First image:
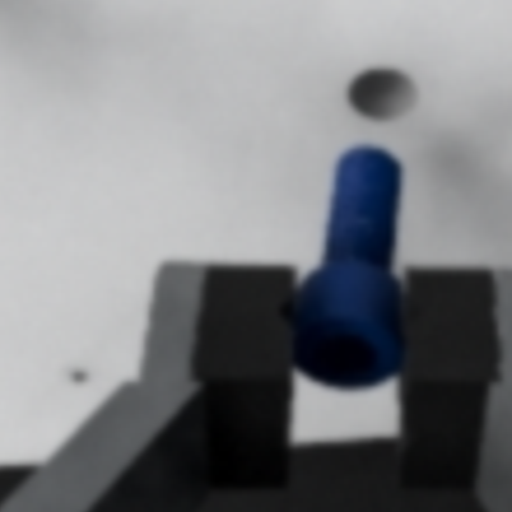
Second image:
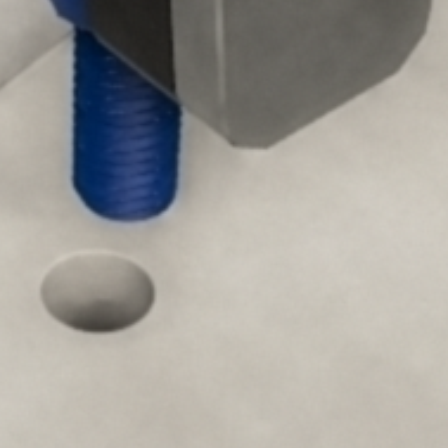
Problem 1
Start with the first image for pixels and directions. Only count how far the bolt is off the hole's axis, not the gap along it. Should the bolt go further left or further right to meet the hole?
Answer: right
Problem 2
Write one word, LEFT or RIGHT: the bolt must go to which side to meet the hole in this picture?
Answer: RIGHT
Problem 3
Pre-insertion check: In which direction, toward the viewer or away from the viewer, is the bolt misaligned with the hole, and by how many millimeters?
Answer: Away from the viewer, 1.6 mm
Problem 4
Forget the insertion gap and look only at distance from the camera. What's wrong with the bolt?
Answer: Too far from the camera.
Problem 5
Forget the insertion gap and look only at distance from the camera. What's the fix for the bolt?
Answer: Move it toward the camera.
